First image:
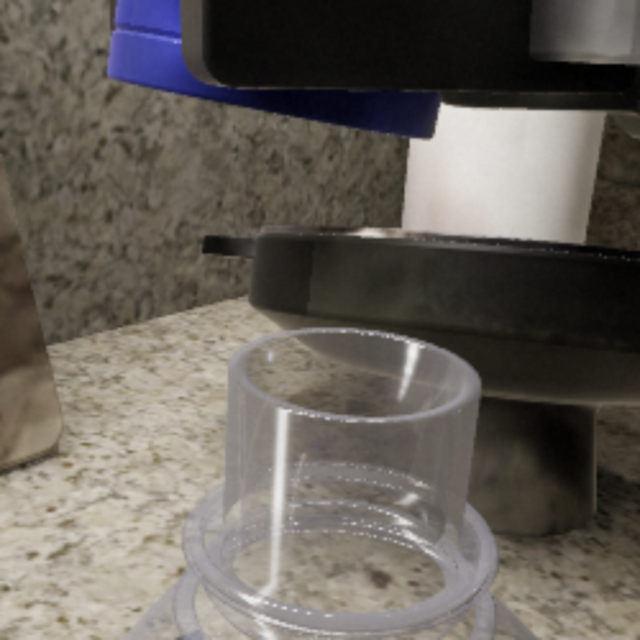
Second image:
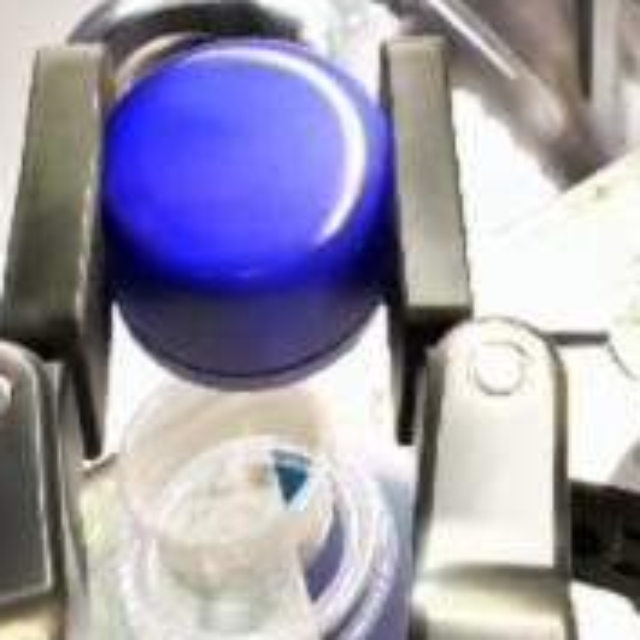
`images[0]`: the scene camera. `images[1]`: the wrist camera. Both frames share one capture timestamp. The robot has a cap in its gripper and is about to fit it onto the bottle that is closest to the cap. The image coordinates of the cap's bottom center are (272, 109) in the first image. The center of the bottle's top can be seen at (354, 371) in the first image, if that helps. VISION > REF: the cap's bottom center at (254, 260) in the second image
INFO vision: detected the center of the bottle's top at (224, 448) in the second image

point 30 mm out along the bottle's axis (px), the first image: (380, 59)
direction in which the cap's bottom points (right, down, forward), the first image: [-0.18, 0.95, 0.26]
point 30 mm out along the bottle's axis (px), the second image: (178, 295)
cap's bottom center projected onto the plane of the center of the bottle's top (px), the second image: (283, 383)
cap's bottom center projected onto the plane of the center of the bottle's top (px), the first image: (261, 351)
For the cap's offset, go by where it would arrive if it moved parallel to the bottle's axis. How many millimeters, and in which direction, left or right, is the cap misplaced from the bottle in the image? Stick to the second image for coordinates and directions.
8.6 mm, right
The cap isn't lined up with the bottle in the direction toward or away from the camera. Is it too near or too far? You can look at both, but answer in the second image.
Too far
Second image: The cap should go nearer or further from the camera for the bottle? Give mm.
Nearer, 5.8 mm.
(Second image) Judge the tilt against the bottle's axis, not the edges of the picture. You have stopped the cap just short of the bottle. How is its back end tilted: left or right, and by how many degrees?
Right, 3.1°
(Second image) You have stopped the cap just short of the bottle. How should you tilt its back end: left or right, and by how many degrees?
Left, 3.1°
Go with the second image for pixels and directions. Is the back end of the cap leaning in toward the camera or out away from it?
toward
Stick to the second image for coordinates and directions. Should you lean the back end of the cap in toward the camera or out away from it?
away
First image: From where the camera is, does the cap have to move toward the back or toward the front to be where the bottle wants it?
front
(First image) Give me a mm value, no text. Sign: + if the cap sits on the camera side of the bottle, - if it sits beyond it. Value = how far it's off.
-4.0
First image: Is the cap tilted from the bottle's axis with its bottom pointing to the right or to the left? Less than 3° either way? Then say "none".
left
